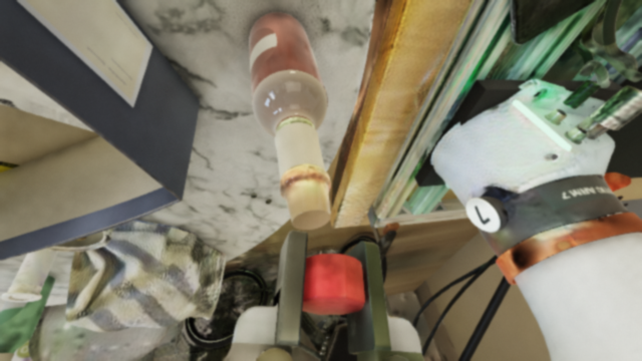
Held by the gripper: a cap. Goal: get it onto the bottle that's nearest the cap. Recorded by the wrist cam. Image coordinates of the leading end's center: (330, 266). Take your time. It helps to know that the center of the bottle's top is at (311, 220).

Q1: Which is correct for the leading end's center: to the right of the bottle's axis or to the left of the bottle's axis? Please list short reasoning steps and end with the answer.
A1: Leading end at (330, 266), bottle at (311, 220)
Gap along the axis ≈ 24.7 mm
Pushed straight on, it lands at (318, 212)
Its miss has a component of 8.7 px right
Scale that way ≈ 2.21 px/mm
Offset = 8.7 / 2.21 = 3.9 mm
So: Right
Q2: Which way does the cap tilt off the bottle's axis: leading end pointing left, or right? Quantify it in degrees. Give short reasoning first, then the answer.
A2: Leading end at (330, 266)
10 mm back along its center line: (330, 293)
If it were straight, that would be at (335, 293)
The difference has a component of 5.3 px left
At about 2.74 px/mm, that's 5.3 / 2.74 = 1.9 mm
Its tail end leans asin(1.9 / 10) = 11° that way, so its leading end points right
So: Right, 11 degrees
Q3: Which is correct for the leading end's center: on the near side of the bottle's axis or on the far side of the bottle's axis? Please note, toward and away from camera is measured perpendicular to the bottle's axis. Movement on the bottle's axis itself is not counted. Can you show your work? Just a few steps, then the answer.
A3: Leading end at (330, 266), bottle at (311, 220)
Gap along the axis ≈ 24.7 mm
Pushed straight on, it lands at (318, 212)
Its miss has a component of 6.4 px to the near side
Scale that way ≈ 1.09 px/mm
Offset = 6.4 / 1.09 = 5.9 mm
So: Near side
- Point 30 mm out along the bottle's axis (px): (324, 287)
